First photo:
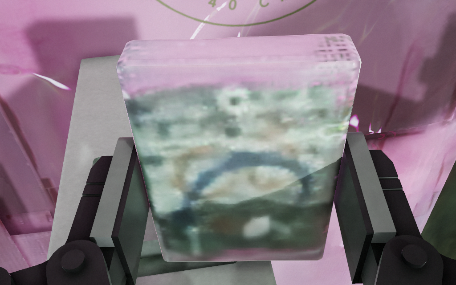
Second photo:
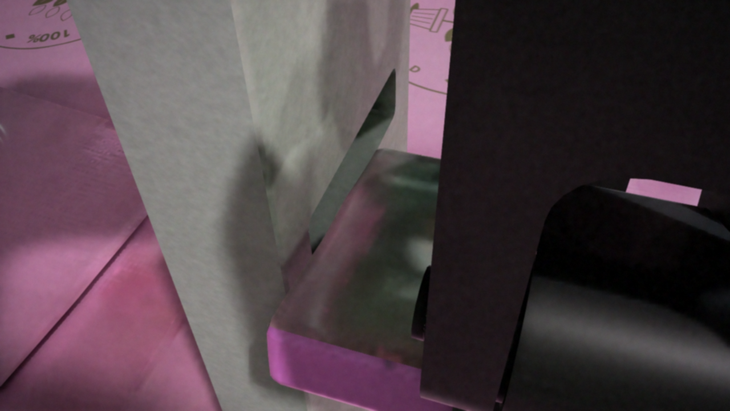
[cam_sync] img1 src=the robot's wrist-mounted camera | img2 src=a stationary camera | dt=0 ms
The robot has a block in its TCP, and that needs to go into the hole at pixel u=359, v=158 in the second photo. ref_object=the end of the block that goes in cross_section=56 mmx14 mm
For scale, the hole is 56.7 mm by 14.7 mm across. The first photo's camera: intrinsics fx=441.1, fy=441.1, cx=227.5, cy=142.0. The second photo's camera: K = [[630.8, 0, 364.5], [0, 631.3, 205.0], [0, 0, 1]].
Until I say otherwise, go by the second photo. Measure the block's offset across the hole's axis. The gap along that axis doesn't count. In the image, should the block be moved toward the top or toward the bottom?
Top
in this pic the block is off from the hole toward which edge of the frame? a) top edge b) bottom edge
b
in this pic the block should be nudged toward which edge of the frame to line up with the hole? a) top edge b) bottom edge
a
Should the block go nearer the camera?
No
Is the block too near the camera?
Yes
